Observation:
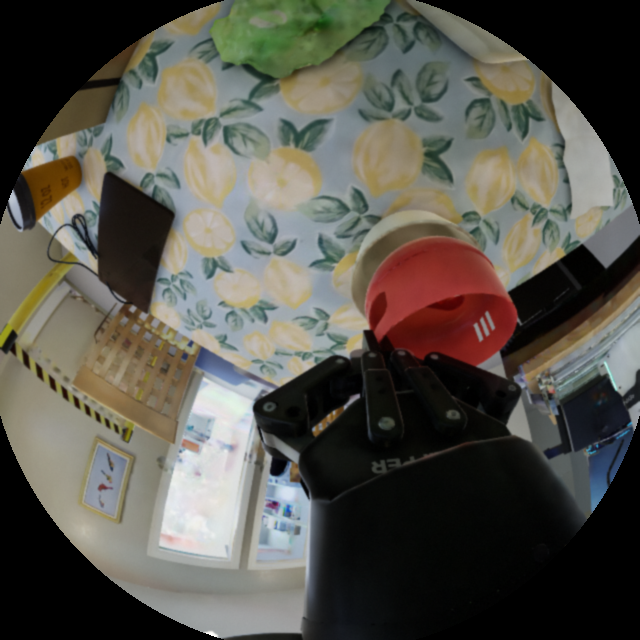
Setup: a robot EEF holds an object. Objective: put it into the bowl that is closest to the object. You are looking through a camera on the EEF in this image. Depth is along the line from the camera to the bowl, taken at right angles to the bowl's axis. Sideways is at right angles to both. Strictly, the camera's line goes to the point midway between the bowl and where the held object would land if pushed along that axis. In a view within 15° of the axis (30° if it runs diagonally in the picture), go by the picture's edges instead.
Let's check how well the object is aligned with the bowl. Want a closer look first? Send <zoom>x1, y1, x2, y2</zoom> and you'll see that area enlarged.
<zoom>250, 140, 560, 450</zoom>
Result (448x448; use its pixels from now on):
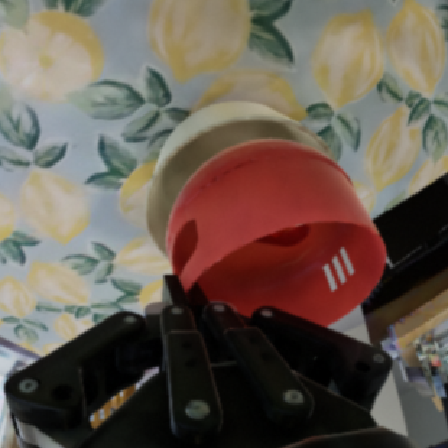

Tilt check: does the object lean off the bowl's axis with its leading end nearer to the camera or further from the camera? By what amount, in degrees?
5° nearer

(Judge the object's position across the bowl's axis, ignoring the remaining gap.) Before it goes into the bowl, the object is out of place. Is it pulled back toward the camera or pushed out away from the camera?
Pulled back

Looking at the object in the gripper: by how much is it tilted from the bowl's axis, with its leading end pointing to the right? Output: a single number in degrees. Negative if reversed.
0
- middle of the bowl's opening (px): (248, 213)
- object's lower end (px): (255, 209)
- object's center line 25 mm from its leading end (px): (266, 238)
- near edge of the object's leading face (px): (230, 145)
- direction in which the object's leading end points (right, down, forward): [0.04, -0.78, 0.62]
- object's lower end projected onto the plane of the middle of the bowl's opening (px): (250, 197)
